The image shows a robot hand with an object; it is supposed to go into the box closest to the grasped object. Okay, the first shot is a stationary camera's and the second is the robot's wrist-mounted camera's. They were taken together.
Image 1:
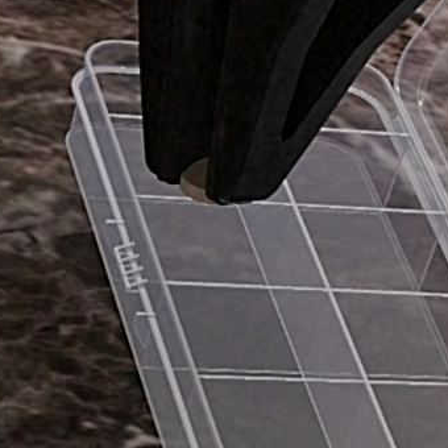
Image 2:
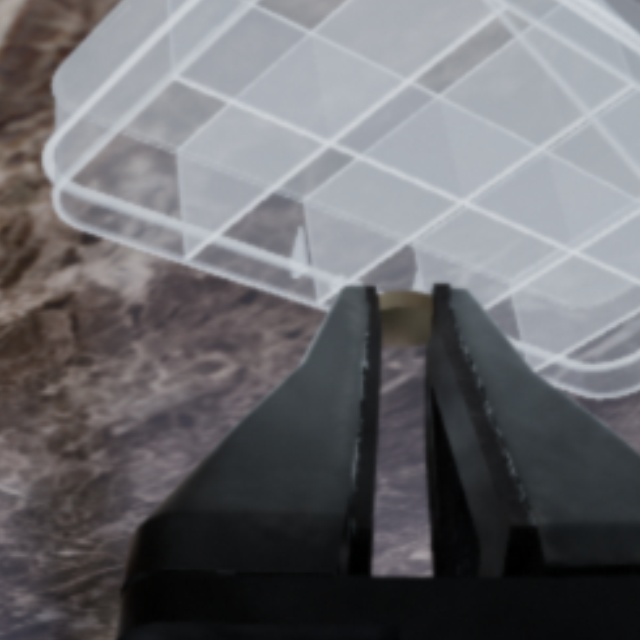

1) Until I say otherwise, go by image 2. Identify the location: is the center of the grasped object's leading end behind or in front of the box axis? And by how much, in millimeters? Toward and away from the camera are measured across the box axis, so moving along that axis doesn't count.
in front, 3.9 mm
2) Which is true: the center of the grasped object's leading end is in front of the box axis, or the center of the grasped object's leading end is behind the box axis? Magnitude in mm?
in front, 3.9 mm
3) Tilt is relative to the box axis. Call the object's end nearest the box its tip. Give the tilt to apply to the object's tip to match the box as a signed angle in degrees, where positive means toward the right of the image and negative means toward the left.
-8.6°
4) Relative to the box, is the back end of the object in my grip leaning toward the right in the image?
No
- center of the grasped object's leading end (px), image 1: (211, 195)
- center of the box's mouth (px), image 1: (231, 242)
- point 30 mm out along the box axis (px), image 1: (272, 105)
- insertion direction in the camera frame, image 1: [-0.26, 0.79, 0.56]
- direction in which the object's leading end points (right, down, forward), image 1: [-0.13, 0.85, 0.51]
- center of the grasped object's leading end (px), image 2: (402, 302)
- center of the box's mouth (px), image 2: (446, 278)
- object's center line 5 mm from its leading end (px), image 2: (403, 331)
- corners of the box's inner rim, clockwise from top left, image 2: (321, 304), (463, 205), (570, 253), (431, 340)
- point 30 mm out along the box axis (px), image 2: (484, 457)
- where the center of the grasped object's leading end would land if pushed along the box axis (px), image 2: (397, 275)
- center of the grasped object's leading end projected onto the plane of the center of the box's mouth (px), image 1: (205, 216)
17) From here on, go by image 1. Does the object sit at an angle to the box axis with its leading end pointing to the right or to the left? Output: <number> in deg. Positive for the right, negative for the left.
7.9
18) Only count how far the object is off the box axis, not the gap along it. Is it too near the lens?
No
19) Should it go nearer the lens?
Yes
